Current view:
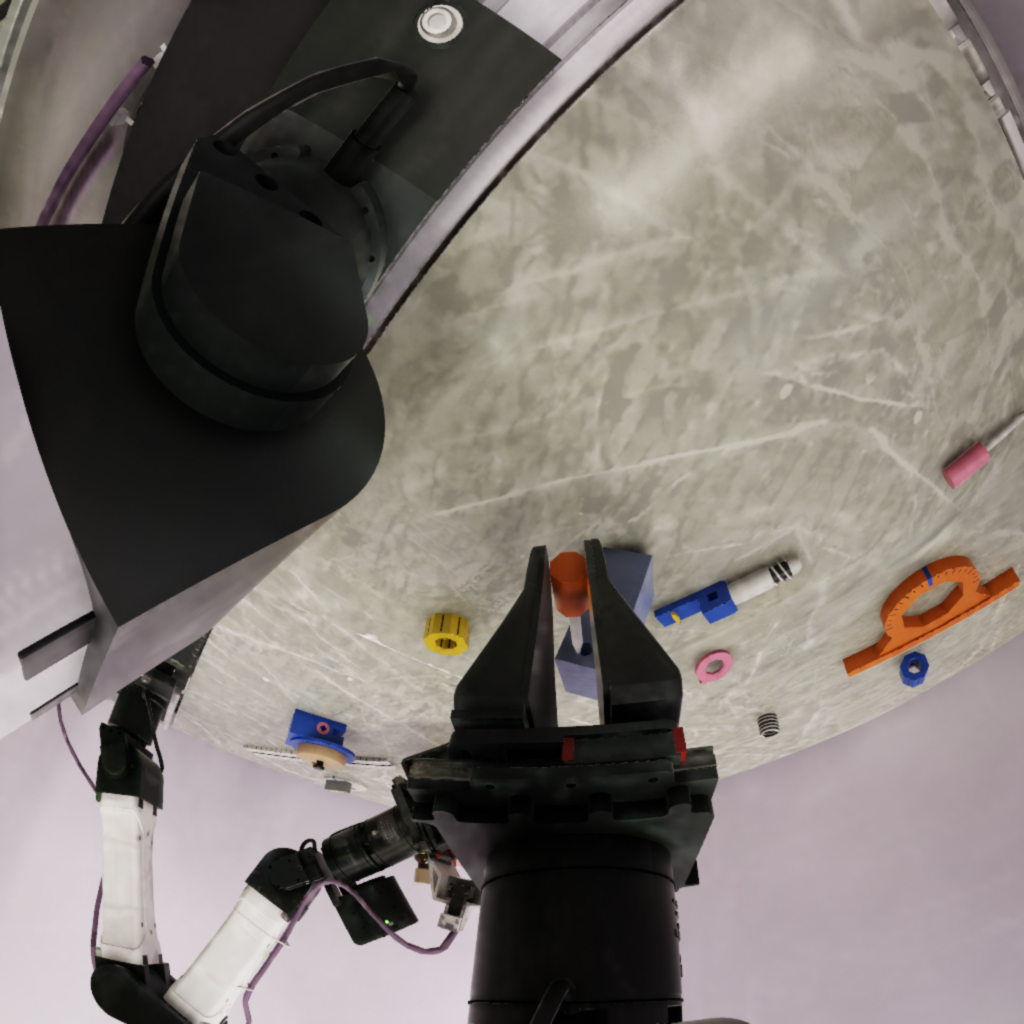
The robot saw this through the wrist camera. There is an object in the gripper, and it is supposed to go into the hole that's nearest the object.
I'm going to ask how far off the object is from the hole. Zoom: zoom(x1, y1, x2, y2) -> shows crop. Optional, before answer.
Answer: zoom(520, 600, 620, 700)
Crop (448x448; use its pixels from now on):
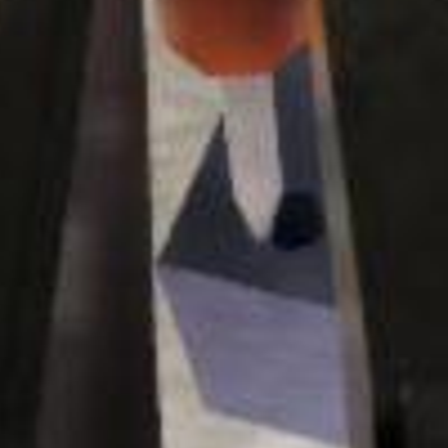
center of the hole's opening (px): (293, 220)
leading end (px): (262, 232)
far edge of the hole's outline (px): (286, 192)
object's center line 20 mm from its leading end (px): (253, 150)
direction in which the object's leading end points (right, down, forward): [0.16, 0.65, 0.74]
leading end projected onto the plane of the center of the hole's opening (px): (266, 247)
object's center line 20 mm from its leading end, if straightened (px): (237, 138)
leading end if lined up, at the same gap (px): (289, 205)
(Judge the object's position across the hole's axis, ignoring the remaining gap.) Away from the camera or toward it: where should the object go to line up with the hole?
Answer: Away from it
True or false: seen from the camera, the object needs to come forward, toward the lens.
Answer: False
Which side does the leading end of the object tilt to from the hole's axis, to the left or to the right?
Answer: left
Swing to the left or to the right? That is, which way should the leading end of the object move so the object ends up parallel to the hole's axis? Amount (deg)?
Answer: 4 deg right
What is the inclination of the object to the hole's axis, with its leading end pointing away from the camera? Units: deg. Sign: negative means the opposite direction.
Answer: 5
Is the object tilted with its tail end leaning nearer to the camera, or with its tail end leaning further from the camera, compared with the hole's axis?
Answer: nearer
